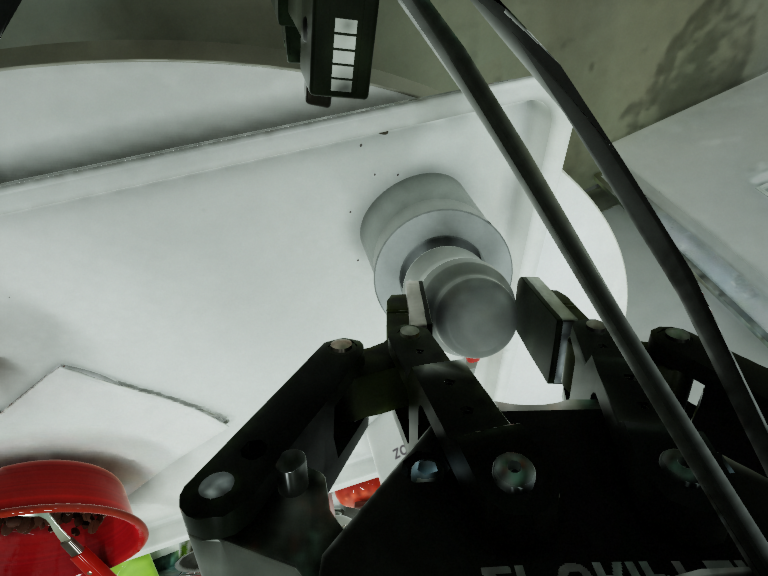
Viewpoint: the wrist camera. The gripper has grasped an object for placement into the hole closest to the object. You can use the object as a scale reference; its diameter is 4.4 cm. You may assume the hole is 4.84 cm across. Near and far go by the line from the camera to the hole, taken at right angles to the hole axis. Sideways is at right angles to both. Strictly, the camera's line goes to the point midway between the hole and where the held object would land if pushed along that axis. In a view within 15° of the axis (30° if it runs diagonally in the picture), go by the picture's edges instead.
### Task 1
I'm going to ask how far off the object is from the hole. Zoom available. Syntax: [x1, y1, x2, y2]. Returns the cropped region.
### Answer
[290, 160, 570, 440]
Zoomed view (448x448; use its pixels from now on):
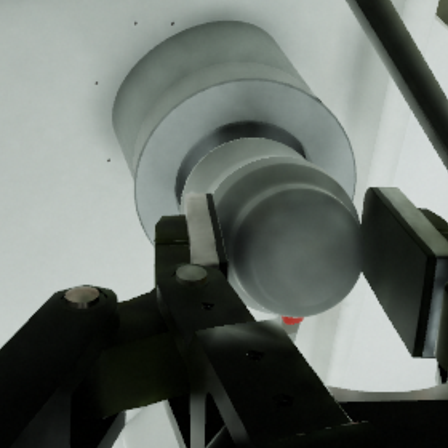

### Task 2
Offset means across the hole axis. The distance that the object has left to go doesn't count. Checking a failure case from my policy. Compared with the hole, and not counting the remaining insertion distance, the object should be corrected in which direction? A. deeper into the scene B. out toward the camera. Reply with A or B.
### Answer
A

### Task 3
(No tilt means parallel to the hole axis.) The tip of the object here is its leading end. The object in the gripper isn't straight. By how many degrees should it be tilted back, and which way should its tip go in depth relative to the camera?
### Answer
13.5°, tip toward the camera

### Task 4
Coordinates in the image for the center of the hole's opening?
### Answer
(245, 189)

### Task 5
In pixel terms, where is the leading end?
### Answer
(251, 208)

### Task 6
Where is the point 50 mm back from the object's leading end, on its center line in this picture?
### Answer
(283, 239)

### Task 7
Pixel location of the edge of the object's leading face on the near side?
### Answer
(223, 143)

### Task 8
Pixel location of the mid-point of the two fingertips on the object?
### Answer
(286, 231)

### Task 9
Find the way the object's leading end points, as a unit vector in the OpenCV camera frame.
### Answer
[-0.02, -0.14, 0.99]

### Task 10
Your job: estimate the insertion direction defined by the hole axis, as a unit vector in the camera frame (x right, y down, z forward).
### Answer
[-0.03, -0.38, 0.92]

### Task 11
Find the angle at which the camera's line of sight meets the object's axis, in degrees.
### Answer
12.2°

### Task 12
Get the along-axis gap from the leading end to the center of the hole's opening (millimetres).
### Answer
25.4 mm

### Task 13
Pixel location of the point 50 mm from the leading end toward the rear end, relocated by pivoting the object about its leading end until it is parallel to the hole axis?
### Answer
(283, 288)

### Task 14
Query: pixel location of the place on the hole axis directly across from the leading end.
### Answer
(257, 218)

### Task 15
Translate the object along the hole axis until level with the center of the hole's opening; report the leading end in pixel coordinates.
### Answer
(239, 180)
